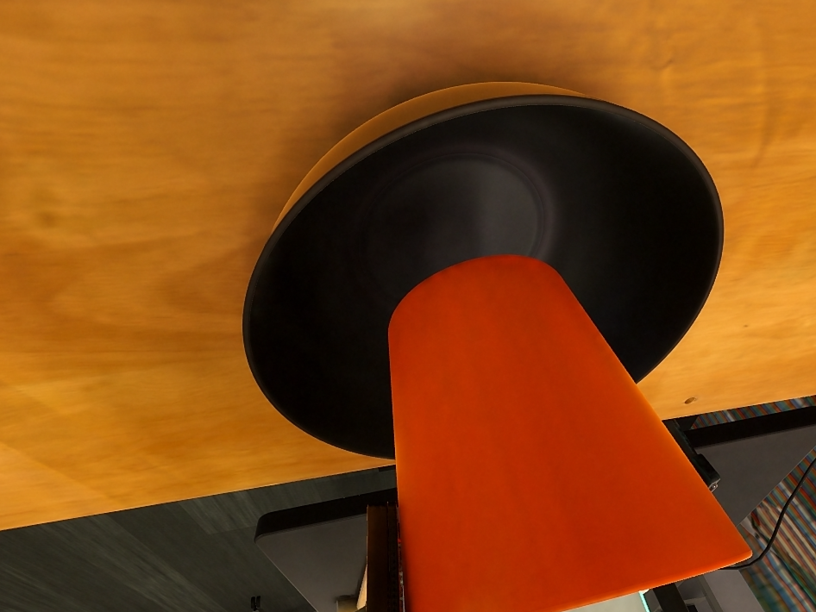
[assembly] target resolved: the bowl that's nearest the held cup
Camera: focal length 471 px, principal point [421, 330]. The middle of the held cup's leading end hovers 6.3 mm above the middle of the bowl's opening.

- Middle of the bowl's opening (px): [489, 340]
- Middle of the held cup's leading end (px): [473, 308]
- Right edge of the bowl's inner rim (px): [717, 257]
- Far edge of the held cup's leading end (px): [487, 344]
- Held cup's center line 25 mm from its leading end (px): [496, 377]
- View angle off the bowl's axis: 50 degrees
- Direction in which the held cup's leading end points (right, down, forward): [-0.22, -0.83, 0.51]
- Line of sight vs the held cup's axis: 59 degrees
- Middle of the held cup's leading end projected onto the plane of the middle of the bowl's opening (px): [468, 295]
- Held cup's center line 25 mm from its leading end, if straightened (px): [495, 367]
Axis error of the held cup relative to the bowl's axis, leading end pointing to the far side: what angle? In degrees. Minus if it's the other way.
-13
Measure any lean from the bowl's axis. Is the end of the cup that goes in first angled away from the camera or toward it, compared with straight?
toward
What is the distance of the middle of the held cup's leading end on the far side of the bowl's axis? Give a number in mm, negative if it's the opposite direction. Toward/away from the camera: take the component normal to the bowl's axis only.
-26
